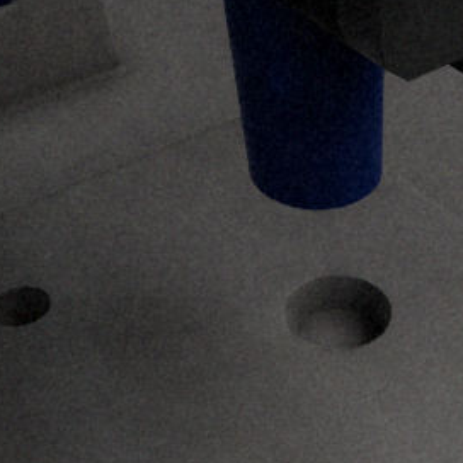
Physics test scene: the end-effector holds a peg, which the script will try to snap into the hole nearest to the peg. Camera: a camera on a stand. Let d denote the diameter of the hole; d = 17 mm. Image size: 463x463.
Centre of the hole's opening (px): [337, 310]
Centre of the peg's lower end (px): [316, 171]
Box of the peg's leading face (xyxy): [249, 133, 382, 213]
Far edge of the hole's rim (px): [334, 274]
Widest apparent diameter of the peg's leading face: 133 px
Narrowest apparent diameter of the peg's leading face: 79 px
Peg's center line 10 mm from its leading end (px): [310, 87]
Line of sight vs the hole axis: 48 degrees
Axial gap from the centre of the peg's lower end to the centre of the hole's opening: 29.3 mm
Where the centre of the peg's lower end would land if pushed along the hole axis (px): [329, 347]

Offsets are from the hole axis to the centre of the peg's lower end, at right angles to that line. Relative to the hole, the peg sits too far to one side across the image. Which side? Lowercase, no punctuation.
left

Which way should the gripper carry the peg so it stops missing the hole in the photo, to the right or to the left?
It should carry it to the right.

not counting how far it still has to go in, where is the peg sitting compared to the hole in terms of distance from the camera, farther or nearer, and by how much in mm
nearer, 8.3 mm

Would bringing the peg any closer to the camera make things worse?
Yes
